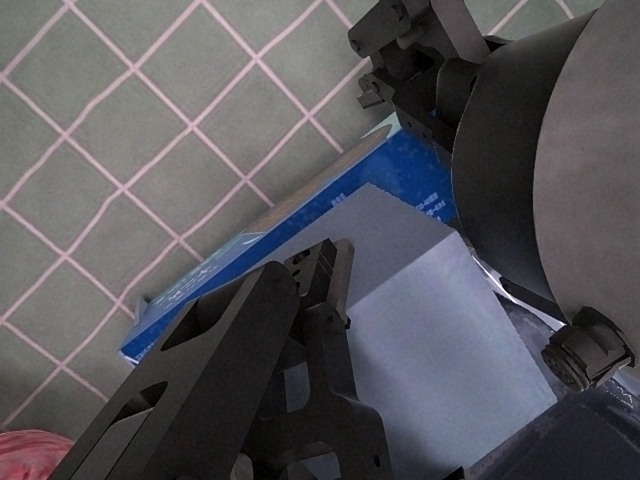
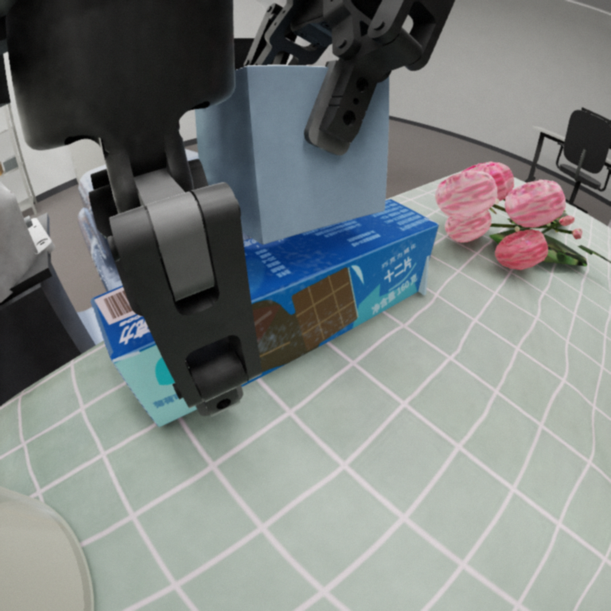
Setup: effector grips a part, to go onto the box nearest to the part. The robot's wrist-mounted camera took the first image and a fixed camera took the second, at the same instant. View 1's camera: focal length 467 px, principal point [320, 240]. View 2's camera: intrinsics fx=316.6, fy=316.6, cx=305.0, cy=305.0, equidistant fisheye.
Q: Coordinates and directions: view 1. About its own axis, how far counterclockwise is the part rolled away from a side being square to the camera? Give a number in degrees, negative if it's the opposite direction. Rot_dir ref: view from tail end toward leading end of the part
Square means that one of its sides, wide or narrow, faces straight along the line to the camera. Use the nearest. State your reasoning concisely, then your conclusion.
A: Across its leading end, its midline runs from [276, 347] to [418, 242]
Square to the camera, that would run from [274, 345] to [419, 244]
So it's rolled about 1° counterclockwise
Final answer: 1
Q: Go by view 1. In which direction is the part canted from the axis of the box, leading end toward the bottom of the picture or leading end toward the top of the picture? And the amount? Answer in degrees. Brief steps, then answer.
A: Leading end at [347, 295]
50 mm back along its center line: [389, 355]
If it were straight, that would be at [381, 341]
The difference has a component of 15.3 px toward the bottom of the picture
At about 2.87 px/mm, that's 15.3 / 2.87 = 5.3 mm
Its tail end leans asin(5.3 / 50) = 6° that way, so its leading end points toward the top of the picture
Final answer: 6° up
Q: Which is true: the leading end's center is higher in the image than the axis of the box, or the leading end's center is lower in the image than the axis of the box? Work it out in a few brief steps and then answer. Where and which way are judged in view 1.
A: Leading end at [347, 295], box at [335, 244]
Gap along the axis ≈ 16.7 mm
Pushed straight on, it lands at [339, 284]
Its miss has a component of 39.3 px toward the bottom of the picture
Scale that way ≈ 2.12 px/mm
Offset = 39.3 / 2.12 = 18.5 mm
Final answer: Lower
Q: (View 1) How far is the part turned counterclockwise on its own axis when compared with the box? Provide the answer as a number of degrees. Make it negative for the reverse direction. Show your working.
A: Across its leading end, its midline runs from [276, 347] to [418, 242]
Matched to the box, that would run from [276, 348] to [417, 241]
So it's rolled about 1° clockwise
Final answer: -1
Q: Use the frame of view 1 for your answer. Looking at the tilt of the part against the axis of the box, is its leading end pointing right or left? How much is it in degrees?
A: 3° left
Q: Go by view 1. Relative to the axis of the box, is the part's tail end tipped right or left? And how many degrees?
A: 3° right
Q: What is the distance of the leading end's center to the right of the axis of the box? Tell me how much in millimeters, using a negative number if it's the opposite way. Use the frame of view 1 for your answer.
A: 1.7
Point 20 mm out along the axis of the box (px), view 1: [345, 254]
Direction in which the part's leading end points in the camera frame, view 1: [-0.22, -0.29, 0.93]
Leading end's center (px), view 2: [288, 207]
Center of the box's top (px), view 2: [289, 250]
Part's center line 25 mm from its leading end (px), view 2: [285, 163]
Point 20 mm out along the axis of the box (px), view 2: [288, 216]
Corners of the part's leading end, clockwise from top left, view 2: [204, 208], [309, 184], [385, 211], [254, 247]
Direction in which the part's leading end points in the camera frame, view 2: [0.04, 0.81, 0.59]
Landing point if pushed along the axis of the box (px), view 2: [289, 233]
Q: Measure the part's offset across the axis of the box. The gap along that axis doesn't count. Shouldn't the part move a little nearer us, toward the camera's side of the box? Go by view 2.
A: Yes
